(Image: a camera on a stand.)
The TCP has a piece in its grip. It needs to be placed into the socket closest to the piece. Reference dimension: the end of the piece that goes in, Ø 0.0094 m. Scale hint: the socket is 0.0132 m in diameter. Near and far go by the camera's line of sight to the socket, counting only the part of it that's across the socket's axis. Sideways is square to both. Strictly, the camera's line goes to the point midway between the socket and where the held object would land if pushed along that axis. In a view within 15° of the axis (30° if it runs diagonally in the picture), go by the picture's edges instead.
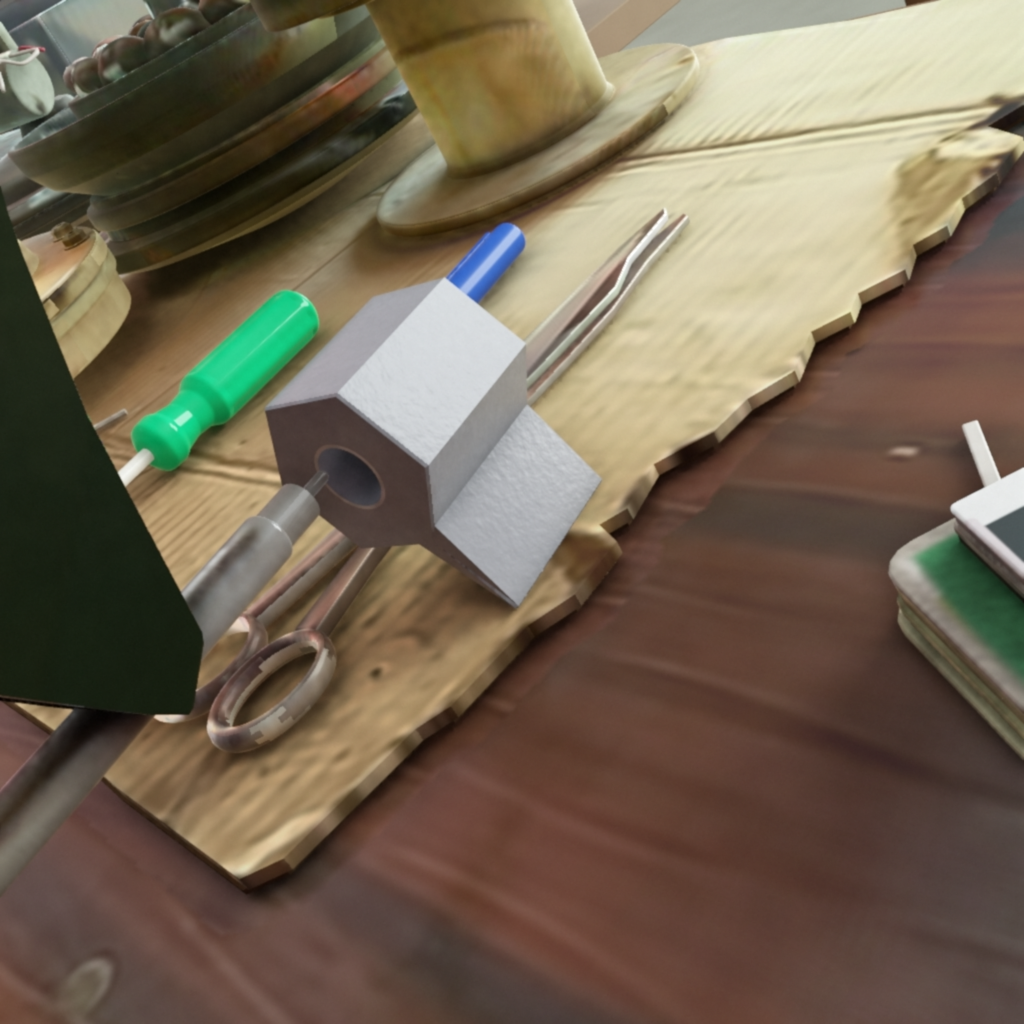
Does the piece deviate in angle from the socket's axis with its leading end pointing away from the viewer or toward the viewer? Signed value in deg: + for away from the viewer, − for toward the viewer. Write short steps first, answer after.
If it were straight, the piece would be seen about 57° from end-on
It's seen about 56° from end-on
Its back end leans 57 - 56 = 1° toward the viewer, so its leading end points away from the viewer
Final answer: 1
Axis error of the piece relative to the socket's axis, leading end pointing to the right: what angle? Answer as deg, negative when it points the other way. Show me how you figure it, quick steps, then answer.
Leading end at (325, 472)
50 mm back along its center line: (138, 686)
If it were straight, that would be at (137, 687)
The difference has a component of 0.2 px to the right
At about 6.88 px/mm, that's 0.2 / 6.88 = 0.0 mm
Its back end leans asin(0.0 / 50) = 0° that way
Final answer: 0
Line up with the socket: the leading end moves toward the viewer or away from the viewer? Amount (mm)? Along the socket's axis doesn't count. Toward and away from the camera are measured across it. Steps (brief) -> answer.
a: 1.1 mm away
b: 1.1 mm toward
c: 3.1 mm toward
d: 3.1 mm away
Leading end at (325, 472), socket at (349, 477)
Gap along the axis ≈ 4.6 mm
Pushed straight in, it lands at (340, 456)
Its miss has a component of 10.0 px toward the viewer
Scale that way ≈ 3.2 px/mm
Offset = 10.0 / 3.2 = 3.1 mm
Final answer: d
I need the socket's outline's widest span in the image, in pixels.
75 px
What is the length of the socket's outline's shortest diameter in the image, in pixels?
41 px
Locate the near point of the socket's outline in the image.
(363, 461)
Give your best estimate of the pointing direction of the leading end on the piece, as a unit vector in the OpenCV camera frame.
[0.46, -0.65, 0.61]
